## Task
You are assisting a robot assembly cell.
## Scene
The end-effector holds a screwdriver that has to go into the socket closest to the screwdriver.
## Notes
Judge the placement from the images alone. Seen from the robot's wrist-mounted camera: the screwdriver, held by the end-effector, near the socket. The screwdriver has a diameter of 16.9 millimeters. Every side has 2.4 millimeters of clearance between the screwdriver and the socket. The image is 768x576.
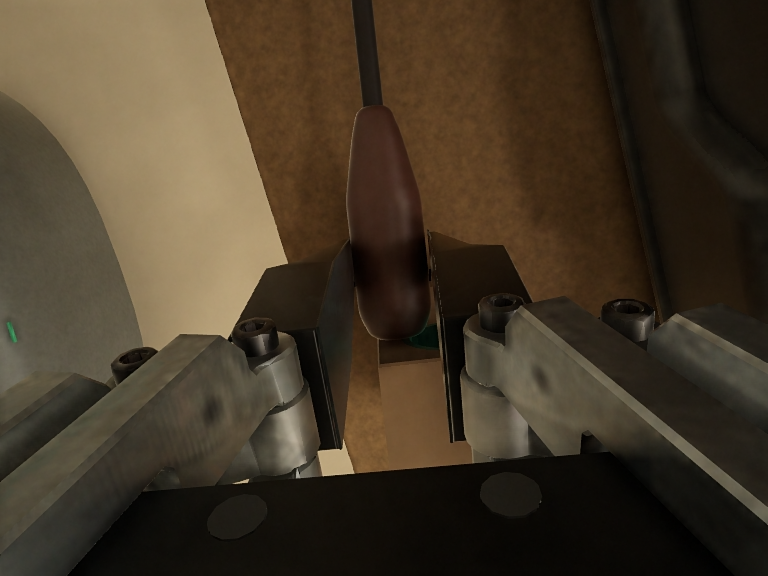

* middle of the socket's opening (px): x=456, y=333
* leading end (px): x=398, y=335
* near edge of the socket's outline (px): x=460, y=347
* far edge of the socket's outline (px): x=453, y=322
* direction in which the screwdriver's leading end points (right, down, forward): [0.11, 0.99, 0.12]
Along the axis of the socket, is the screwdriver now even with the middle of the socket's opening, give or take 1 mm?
yes
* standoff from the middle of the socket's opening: 0 mm
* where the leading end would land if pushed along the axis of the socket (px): x=398, y=337
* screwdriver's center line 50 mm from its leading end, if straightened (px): x=374, y=114
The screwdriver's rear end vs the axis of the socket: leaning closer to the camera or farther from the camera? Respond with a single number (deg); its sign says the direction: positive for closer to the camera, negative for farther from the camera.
-3
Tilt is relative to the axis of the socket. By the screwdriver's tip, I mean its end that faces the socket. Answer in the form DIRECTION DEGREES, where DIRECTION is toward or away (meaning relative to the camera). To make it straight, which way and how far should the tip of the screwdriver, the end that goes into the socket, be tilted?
away 3
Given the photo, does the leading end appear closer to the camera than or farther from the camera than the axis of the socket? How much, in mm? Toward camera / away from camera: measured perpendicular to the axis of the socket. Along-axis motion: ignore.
farther, 1 mm
